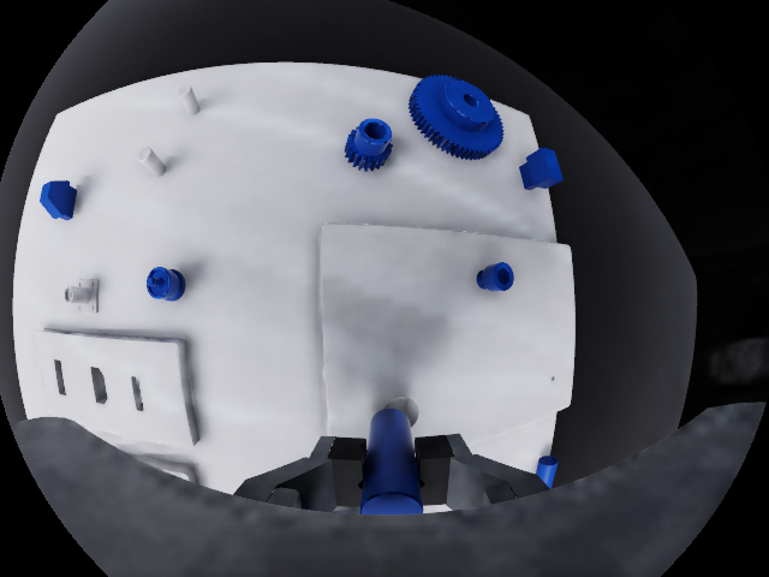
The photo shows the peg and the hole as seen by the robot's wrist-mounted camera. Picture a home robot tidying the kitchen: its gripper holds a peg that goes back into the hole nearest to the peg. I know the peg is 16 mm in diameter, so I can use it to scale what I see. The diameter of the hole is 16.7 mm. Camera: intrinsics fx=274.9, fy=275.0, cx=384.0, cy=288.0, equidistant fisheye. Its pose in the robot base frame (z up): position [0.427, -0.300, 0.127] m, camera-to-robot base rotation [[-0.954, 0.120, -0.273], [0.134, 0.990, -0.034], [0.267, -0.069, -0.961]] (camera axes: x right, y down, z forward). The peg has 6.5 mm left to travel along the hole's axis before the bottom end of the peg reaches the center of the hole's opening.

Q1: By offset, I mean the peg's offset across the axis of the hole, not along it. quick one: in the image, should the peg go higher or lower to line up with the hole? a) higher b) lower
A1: a

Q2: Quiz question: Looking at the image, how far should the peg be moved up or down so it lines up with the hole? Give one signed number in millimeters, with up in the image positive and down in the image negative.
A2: +1.2 mm

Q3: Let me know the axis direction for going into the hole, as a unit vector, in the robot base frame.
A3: [0.00, 0.00, -1.00]

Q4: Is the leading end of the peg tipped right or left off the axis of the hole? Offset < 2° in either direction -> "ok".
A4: Right

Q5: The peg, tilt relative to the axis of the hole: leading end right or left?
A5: Right

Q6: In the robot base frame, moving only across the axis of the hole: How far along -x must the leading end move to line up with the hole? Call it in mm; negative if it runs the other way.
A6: 6.9

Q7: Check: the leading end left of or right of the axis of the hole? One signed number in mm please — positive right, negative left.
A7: -6.8

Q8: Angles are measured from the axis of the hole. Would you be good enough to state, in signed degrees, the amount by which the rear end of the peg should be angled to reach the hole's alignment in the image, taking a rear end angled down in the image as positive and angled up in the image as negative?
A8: -5°
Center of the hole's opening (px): [400, 415]
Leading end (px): [390, 424]
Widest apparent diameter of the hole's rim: 39 px
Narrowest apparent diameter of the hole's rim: 33 px
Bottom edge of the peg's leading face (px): [389, 440]
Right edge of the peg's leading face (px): [409, 425]
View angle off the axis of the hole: 29°
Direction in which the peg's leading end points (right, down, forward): [0.01, -0.02, 1.00]
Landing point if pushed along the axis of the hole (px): [385, 419]
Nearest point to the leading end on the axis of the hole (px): [405, 420]
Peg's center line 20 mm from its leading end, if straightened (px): [406, 446]
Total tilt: 17°
